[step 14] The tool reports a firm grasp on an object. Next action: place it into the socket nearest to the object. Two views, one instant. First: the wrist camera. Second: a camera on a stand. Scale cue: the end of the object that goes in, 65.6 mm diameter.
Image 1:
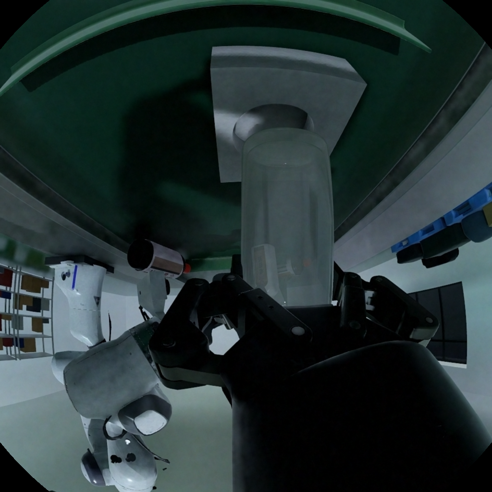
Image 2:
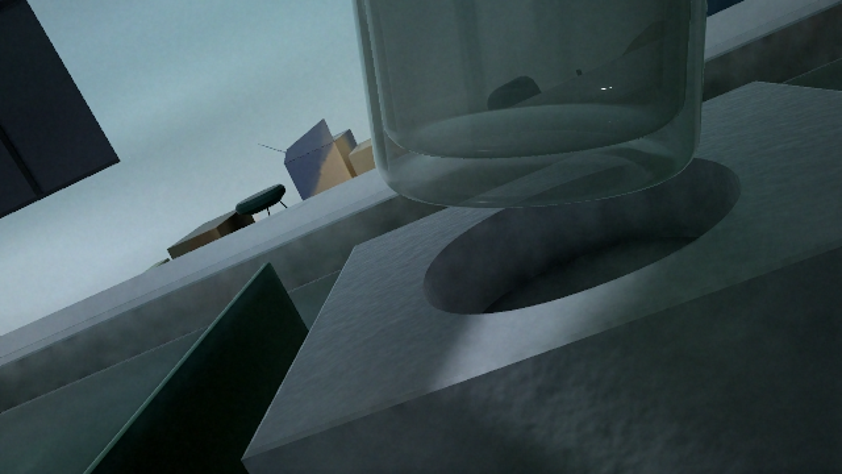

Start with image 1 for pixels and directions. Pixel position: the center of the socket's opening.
(273, 135)
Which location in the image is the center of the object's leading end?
(284, 146)
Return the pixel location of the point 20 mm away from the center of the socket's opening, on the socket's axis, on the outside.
(277, 153)
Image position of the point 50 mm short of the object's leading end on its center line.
(286, 209)
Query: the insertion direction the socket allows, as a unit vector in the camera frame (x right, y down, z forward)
[-0.08, -0.95, 0.29]
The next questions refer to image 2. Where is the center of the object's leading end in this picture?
(529, 162)
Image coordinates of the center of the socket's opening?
(565, 226)
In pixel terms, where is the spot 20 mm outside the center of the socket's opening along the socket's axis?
(531, 139)
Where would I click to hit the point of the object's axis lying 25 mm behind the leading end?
(523, 41)
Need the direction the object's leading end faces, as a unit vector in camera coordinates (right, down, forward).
[0.11, 0.93, 0.35]
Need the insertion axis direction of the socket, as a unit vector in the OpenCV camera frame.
[0.41, 0.88, 0.25]
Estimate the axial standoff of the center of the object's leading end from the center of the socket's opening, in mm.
14.4 mm
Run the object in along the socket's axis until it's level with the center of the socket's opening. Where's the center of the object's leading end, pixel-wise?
(552, 221)
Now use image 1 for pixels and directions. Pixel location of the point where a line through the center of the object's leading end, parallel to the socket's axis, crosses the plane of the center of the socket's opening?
(281, 134)
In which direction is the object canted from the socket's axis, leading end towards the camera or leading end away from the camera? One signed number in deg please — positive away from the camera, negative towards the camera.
-16
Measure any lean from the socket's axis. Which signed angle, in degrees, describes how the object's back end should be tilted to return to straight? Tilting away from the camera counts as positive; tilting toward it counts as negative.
-16°
